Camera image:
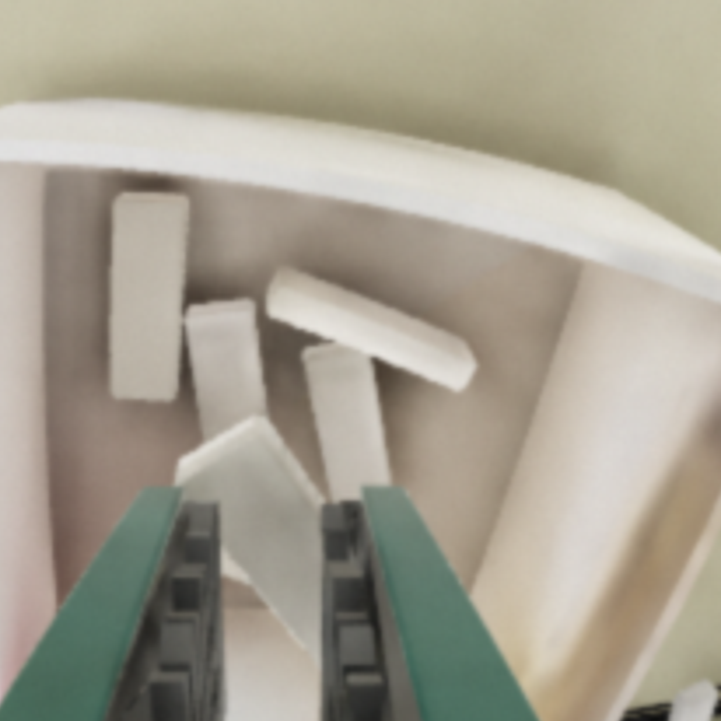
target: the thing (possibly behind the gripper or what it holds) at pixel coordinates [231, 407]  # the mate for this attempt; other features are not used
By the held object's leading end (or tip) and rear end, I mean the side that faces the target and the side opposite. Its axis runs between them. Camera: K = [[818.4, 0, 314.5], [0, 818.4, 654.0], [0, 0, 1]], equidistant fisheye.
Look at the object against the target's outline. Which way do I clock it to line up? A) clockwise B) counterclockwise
A
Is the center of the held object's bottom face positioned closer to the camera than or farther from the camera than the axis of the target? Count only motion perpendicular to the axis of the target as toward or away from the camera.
closer
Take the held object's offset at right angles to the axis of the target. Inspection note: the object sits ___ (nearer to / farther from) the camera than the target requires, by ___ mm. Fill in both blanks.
Nearer to, 5 mm
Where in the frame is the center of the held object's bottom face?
[302, 548]
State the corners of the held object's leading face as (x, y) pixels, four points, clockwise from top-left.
[174, 460], [261, 408], [411, 626], [335, 662]
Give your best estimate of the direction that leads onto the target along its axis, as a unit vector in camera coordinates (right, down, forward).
[-0.04, -0.68, 0.73]
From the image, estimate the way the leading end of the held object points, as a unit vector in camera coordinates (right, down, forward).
[-0.04, -0.65, 0.76]
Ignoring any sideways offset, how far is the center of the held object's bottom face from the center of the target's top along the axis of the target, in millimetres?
46 mm
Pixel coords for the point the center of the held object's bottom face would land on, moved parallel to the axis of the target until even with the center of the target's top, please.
[293, 376]
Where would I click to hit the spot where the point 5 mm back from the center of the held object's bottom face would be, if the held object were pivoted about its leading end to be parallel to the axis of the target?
[303, 576]
